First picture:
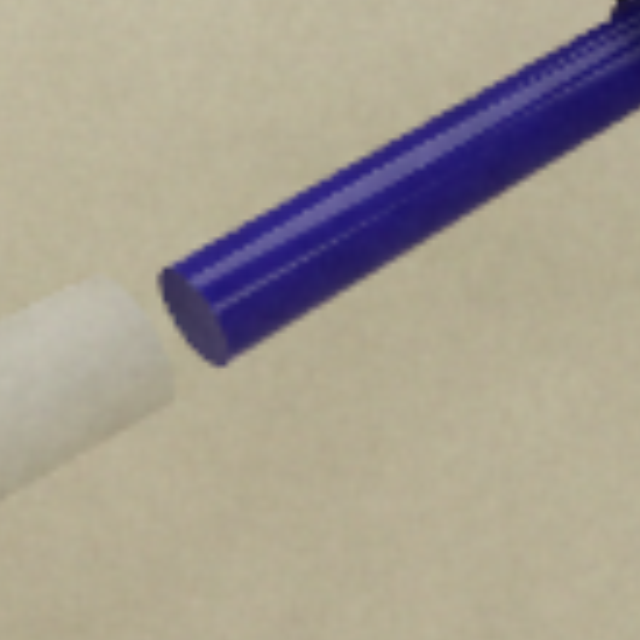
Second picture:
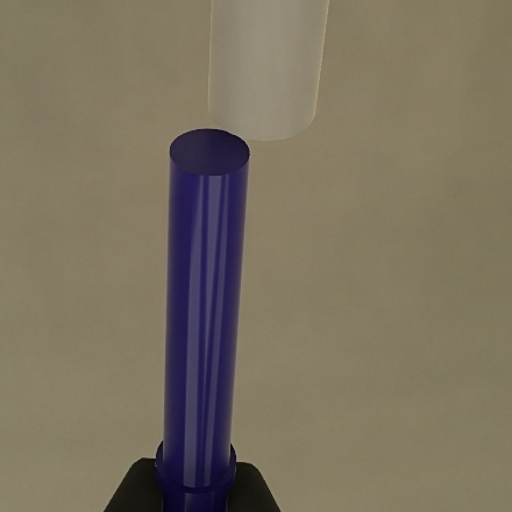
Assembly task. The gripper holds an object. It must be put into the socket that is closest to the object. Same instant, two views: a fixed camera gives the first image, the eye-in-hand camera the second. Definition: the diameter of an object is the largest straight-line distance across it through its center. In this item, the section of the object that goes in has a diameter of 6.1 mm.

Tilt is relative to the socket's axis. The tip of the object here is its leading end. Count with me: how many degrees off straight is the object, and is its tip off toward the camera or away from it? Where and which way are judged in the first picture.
3 degrees, away from the camera.

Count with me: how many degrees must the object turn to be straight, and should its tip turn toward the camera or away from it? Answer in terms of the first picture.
3 degrees, toward the camera.

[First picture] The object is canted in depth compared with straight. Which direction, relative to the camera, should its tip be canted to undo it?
Toward the camera

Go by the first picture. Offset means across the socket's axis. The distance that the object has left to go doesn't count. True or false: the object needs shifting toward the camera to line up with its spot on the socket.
False

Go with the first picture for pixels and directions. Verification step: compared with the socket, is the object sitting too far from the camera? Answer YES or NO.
NO

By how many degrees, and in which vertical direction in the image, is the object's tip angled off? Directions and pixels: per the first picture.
2° down

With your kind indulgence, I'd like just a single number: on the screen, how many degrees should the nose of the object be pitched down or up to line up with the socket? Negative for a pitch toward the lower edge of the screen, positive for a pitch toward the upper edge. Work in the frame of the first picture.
+2°

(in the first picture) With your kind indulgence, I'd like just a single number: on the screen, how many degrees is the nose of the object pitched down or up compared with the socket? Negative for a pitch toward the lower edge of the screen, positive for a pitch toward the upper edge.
-2°
